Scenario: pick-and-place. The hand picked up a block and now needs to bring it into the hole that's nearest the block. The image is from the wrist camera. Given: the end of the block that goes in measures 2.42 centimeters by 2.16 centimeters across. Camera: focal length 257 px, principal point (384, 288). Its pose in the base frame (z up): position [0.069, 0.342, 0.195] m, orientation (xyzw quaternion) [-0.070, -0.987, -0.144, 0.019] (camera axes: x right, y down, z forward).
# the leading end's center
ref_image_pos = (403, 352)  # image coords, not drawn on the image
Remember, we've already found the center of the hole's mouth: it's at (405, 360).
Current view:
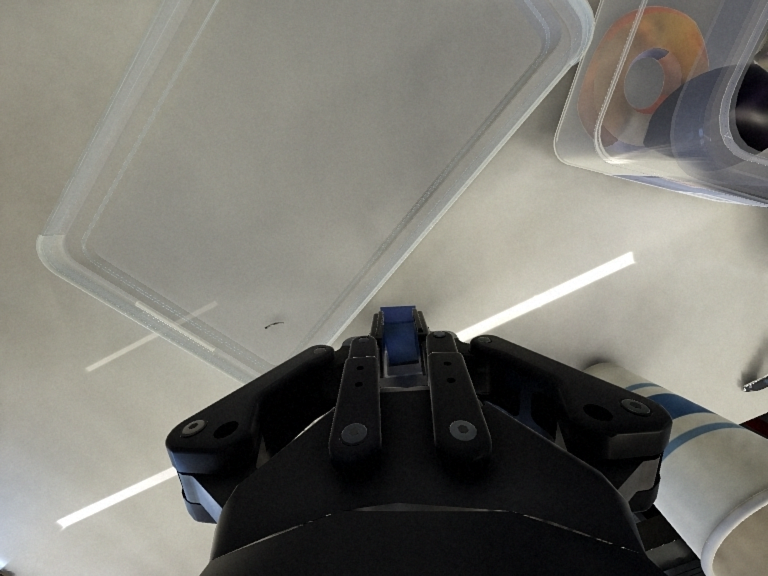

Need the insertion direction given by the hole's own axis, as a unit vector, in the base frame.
[0.02, 1.00, 0.00]

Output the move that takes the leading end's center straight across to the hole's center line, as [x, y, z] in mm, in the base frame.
[-0.3, 0.0, 5.1]
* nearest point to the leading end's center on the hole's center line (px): (405, 356)
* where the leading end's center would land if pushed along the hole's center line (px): (404, 356)

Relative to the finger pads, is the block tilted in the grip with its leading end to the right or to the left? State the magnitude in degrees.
right, 3°

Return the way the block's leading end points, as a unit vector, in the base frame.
[0.00, 1.00, 0.00]
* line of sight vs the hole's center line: 57°
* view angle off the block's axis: 59°
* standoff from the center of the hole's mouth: 2.9 mm

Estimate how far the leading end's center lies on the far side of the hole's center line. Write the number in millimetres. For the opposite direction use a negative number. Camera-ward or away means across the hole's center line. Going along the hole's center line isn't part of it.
5.0

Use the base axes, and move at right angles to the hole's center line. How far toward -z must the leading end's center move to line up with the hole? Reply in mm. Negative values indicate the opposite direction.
-5.1

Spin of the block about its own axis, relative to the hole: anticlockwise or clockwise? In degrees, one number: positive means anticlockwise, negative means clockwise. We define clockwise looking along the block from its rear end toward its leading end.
1
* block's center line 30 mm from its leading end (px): (398, 310)
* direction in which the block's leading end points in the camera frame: [0.13, 0.95, 0.28]
